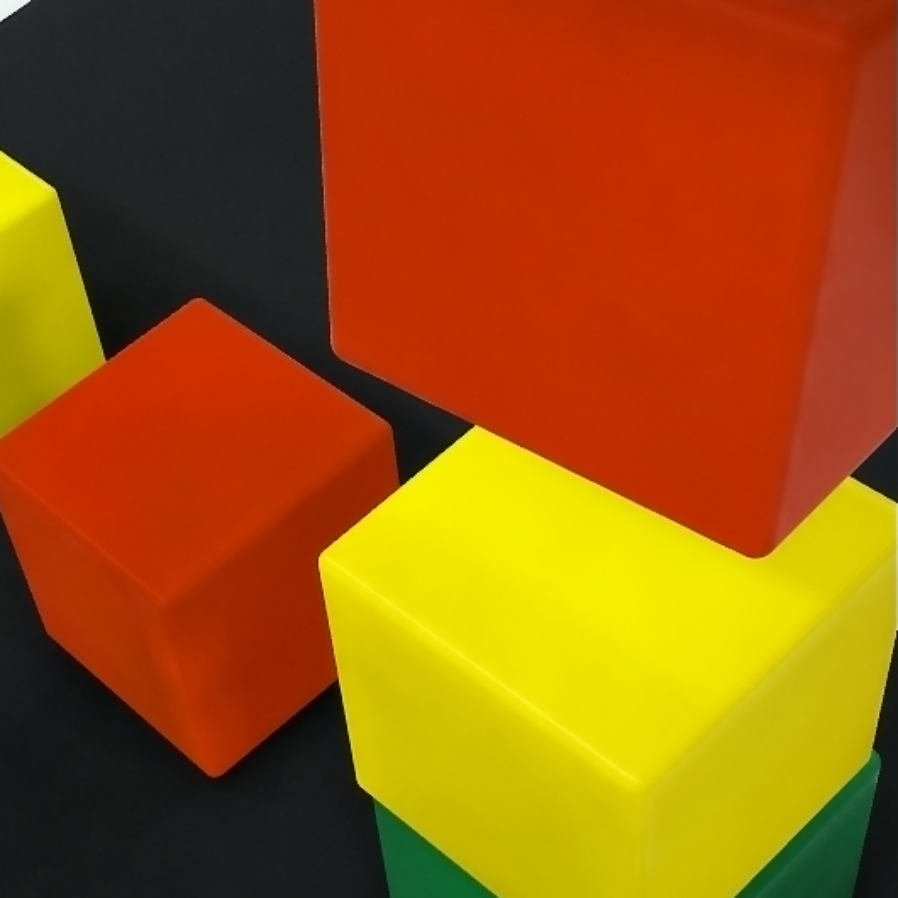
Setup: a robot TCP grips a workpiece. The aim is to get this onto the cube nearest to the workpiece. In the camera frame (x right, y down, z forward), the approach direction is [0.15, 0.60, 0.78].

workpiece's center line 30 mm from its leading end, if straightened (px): (688,76)
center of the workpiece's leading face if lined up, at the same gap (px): (613,313)
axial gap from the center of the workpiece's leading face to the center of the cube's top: 0.0340 m
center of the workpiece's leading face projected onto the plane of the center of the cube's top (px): (667,551)
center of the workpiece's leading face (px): (677,331)

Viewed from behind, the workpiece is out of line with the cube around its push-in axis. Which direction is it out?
Counterclockwise
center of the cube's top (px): (612,533)
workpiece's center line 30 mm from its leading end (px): (710,51)

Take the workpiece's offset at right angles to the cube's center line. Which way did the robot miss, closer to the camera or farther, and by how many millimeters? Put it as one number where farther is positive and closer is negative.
-2.6 mm

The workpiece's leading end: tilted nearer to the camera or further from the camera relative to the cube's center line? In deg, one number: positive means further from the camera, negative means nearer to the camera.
-7

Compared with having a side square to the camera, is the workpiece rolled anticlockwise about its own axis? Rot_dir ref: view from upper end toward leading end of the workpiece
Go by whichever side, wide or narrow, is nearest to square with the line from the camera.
no
